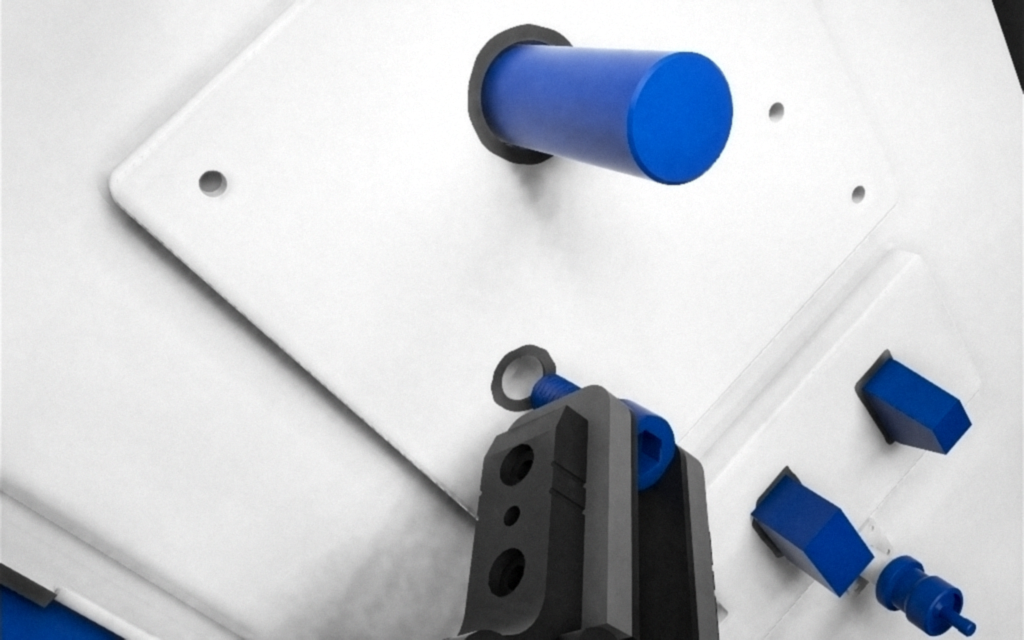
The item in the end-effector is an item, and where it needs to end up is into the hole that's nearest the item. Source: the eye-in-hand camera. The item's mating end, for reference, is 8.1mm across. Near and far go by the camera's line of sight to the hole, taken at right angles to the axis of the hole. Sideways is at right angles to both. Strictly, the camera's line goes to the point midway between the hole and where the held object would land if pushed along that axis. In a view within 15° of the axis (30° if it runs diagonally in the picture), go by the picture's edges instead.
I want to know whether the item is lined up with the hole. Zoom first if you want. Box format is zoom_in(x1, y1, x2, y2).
zoom_in(490, 330, 620, 460)
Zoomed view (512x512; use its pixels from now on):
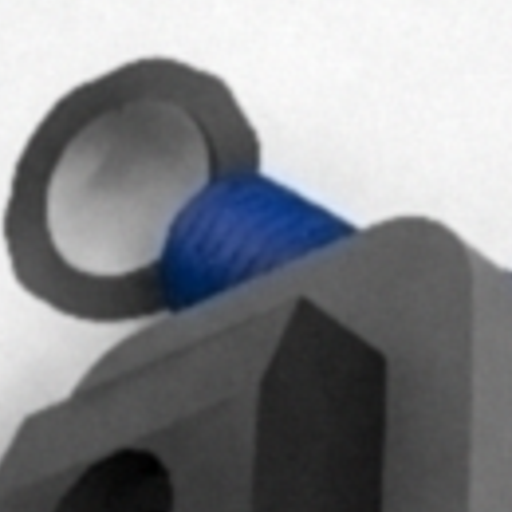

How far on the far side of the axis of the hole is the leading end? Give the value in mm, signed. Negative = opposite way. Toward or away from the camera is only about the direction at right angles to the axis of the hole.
5.9

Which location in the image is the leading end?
(233, 257)

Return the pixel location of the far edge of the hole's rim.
(196, 239)

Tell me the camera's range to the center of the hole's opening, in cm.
15.5 cm

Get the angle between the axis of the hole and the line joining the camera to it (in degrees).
35°

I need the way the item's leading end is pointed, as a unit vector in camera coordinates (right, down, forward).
[-0.47, -0.24, 0.85]

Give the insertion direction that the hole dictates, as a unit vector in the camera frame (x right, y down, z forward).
[-0.45, -0.29, 0.85]

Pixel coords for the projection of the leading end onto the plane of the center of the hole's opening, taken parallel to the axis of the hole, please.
(221, 248)

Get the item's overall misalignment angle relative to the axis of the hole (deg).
3°
